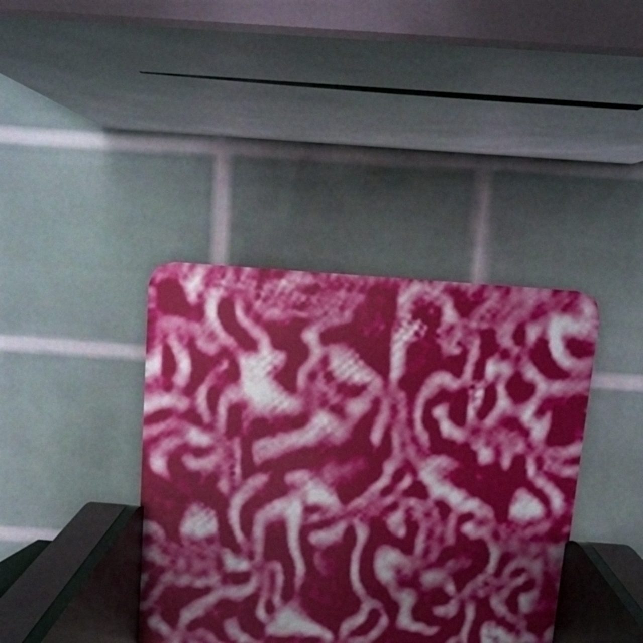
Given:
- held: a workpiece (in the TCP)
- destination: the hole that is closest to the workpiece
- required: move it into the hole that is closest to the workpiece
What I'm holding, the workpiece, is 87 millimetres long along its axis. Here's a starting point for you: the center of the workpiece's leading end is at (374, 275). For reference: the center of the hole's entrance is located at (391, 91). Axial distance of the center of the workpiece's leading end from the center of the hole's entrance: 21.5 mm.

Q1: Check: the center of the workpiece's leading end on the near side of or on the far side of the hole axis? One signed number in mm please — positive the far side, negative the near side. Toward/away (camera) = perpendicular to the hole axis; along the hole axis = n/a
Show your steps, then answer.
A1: Leading end at (374, 275), hole at (391, 91)
Gap along the axis ≈ 21.5 mm
Pushed straight in, it lands at (389, 95)
Its miss has a component of 4.1 px to the far side
Scale that way ≈ 2.42 px/mm
Offset = 4.1 / 2.42 = 1.7 mm
Final answer: 1.7
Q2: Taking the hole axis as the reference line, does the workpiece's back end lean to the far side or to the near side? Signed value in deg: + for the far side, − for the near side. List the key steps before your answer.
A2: If it were straight, the workpiece would be seen about 93° from end-on
It's seen about 91° from end-on
Its back end leans 93 - 91 = 2° to the near side, so its leading end points to the far side
Final answer: -2
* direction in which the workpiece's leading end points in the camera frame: [0.07, -0.99, -0.11]
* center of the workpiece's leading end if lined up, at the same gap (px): (375, 276)
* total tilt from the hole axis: 2 degrees
